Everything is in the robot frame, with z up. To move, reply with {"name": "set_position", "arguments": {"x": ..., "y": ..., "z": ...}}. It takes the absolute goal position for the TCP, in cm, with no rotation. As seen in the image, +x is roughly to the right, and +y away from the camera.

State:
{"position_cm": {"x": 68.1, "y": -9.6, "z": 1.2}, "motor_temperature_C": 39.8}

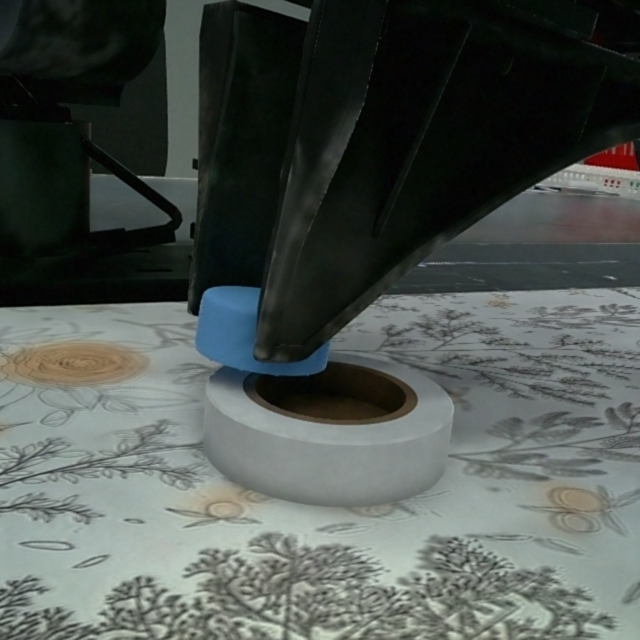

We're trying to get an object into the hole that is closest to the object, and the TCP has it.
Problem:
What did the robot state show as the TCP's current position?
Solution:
{"x": 68.1, "y": -9.6, "z": 1.2}
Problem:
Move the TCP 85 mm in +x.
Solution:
{"name": "set_position", "arguments": {"x": 76.6, "y": -9.6, "z": 1.2}}
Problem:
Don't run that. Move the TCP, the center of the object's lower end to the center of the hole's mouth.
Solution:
{"name": "set_position", "arguments": {"x": 69.8, "y": -10.6, "z": 0.8}}
